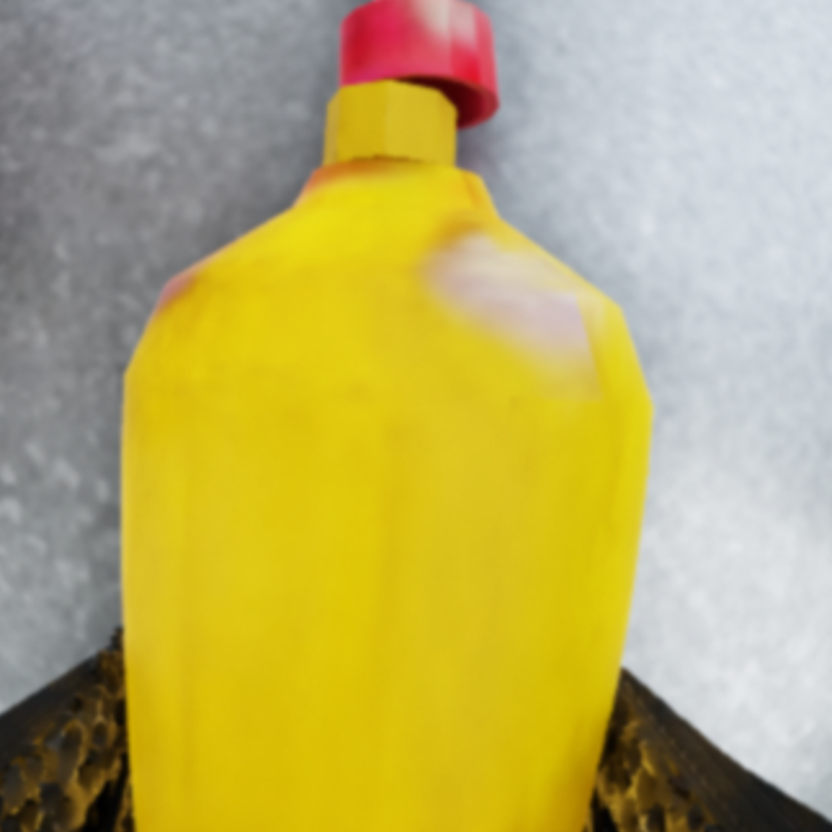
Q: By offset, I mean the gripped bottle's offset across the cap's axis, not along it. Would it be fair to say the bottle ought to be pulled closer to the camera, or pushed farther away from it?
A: pushed
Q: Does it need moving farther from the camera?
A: Yes.
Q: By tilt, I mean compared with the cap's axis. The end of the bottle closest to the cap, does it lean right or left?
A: It leans right.
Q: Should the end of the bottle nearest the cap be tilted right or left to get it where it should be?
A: left
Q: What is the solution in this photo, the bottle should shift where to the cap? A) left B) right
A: B
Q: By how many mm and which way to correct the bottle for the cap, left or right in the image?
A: 3.4 mm right
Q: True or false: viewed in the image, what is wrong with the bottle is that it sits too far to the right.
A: False
